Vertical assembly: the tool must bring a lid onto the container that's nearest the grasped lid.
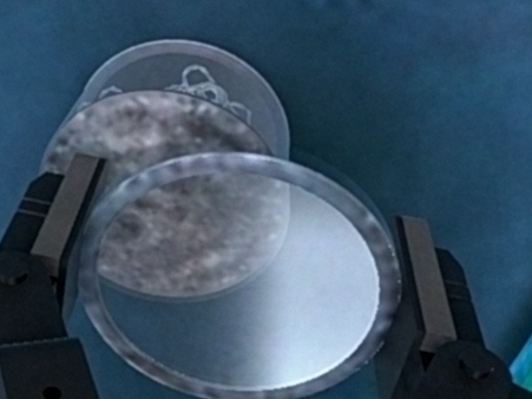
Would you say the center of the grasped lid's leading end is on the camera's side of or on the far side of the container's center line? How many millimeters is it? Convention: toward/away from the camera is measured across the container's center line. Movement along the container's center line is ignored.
camera's side, 10 mm
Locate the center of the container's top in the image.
(162, 200)
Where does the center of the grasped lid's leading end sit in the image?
(236, 269)
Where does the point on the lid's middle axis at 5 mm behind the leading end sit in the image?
(234, 286)
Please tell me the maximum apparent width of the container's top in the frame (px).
255 px
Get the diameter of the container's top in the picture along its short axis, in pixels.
206 px
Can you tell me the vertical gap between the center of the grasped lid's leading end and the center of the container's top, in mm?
30 mm
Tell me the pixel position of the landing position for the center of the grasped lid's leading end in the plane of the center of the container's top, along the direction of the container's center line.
(248, 184)
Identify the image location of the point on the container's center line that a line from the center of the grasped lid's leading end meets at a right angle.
(137, 285)
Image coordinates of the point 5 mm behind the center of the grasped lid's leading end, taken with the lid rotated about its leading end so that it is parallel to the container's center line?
(233, 286)
